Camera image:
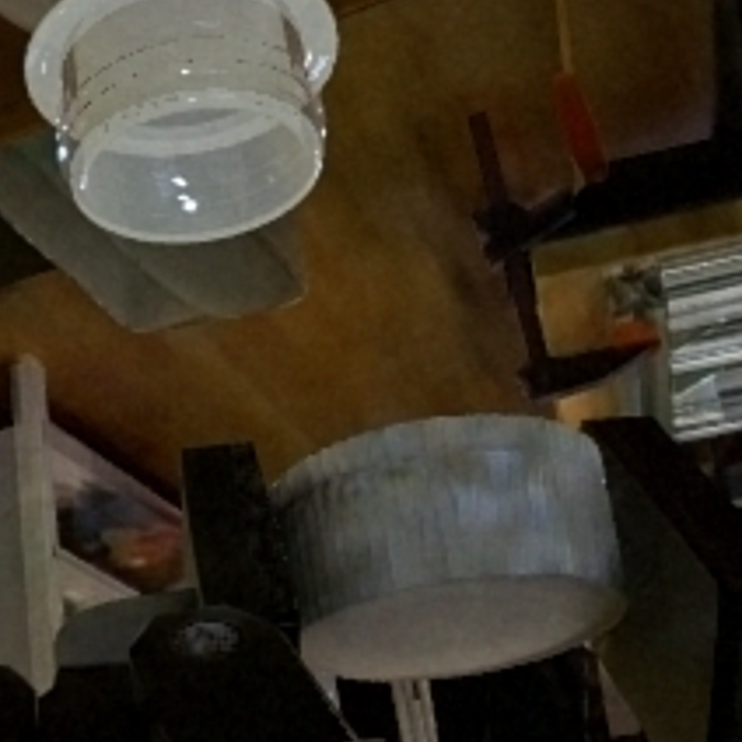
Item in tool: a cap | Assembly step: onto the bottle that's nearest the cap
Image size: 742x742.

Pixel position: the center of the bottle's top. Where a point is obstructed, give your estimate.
(196, 177)
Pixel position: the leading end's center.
(430, 482)
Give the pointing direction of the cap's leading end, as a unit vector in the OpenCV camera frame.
[-0.08, -0.90, 0.43]
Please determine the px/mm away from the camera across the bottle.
5.6
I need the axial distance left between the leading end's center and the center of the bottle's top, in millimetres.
34
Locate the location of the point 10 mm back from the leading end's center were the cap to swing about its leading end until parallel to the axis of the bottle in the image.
(449, 584)
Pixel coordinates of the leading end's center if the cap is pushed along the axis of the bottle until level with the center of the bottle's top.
(373, 173)
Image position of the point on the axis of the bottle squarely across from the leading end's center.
(237, 489)
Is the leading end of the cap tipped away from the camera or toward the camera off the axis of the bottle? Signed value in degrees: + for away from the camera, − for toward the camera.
-0.7
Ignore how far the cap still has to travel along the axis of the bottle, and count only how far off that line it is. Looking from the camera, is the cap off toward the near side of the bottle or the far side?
Far side
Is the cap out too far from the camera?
Yes
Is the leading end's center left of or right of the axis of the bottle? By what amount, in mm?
17 mm right
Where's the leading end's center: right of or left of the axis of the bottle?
right
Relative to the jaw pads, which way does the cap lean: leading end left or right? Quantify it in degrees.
1.2° left
